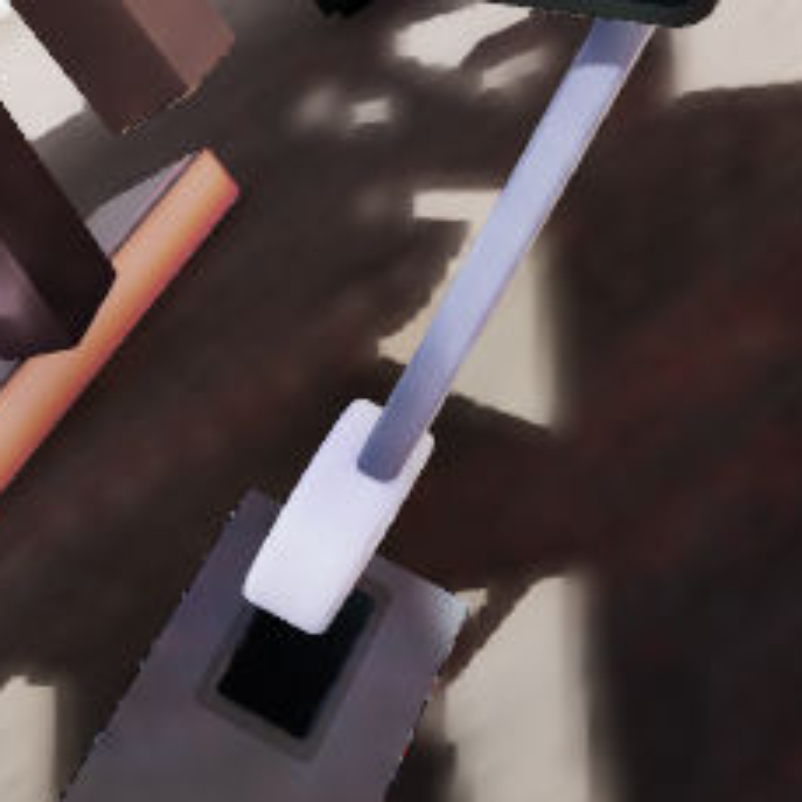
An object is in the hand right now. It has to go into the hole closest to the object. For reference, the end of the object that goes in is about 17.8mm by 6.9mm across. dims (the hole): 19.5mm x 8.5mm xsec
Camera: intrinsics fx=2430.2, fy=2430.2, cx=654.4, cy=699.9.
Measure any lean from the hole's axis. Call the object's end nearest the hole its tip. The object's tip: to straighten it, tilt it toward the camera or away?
Away, by 6.7°.

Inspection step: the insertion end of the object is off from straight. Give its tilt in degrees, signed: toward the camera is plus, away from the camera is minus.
6.7°

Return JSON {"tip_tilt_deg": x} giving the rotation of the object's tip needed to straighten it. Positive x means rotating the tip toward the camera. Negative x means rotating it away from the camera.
{"tip_tilt_deg": -6.7}

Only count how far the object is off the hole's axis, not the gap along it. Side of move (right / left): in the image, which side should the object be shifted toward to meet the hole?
Right

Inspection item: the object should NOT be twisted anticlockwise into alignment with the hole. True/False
False

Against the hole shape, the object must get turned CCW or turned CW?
CCW

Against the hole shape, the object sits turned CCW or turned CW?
CW
